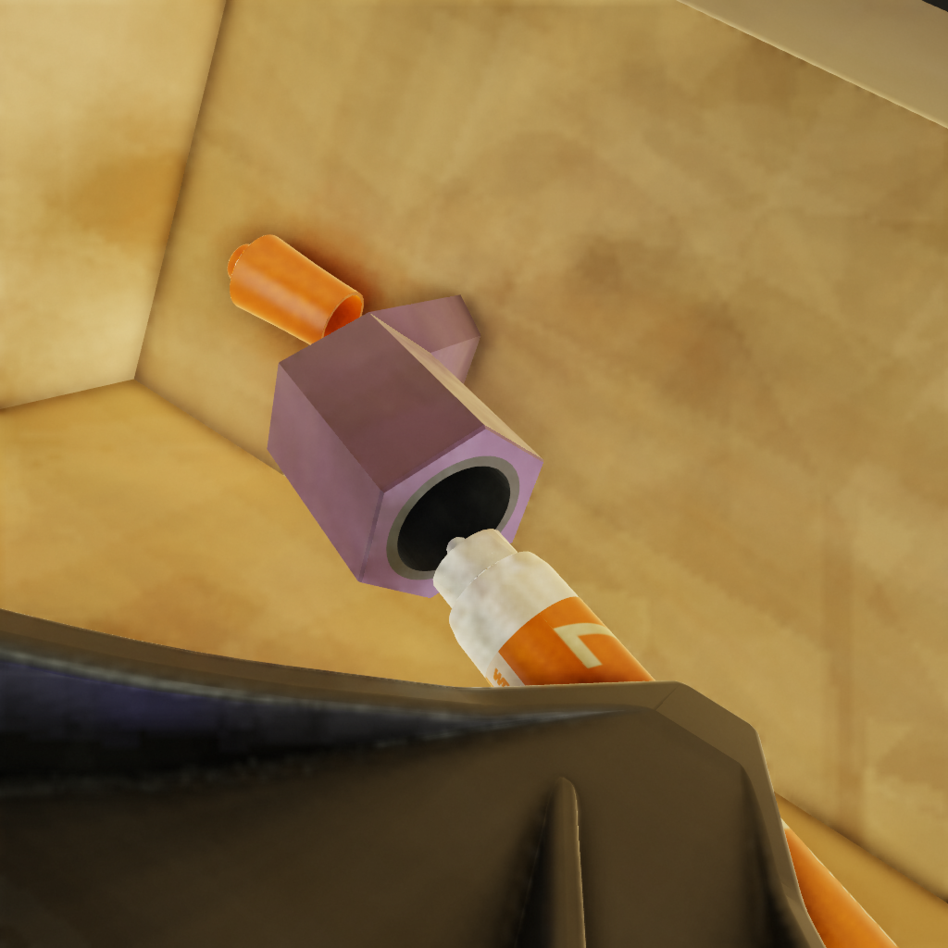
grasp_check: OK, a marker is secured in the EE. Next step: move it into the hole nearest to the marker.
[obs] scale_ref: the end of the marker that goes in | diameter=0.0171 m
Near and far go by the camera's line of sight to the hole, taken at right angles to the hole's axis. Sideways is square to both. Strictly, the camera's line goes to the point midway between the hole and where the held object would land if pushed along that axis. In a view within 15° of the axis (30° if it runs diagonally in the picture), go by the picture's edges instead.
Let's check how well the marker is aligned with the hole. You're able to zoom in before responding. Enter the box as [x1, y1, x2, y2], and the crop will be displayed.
[310, 380, 670, 740]
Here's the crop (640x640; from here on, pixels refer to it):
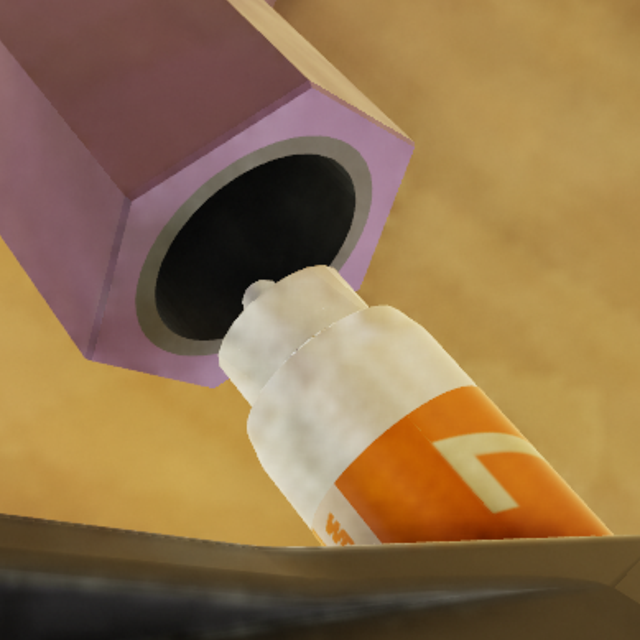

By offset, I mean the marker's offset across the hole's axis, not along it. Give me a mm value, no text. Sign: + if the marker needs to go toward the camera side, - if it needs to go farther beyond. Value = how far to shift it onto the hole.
-1.5

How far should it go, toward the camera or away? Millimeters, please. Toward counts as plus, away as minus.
-1.5 mm

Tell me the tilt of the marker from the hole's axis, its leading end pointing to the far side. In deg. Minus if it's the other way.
-7

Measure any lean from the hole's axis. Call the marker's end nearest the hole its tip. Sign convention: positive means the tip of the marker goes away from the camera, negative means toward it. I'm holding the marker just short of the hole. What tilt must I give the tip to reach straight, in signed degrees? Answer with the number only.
7

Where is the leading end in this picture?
(251,286)

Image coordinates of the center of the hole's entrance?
(259,250)

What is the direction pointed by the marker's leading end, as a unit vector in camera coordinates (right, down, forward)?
[-0.59, -0.65, 0.48]

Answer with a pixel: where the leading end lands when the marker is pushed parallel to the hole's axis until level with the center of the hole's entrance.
(231,261)
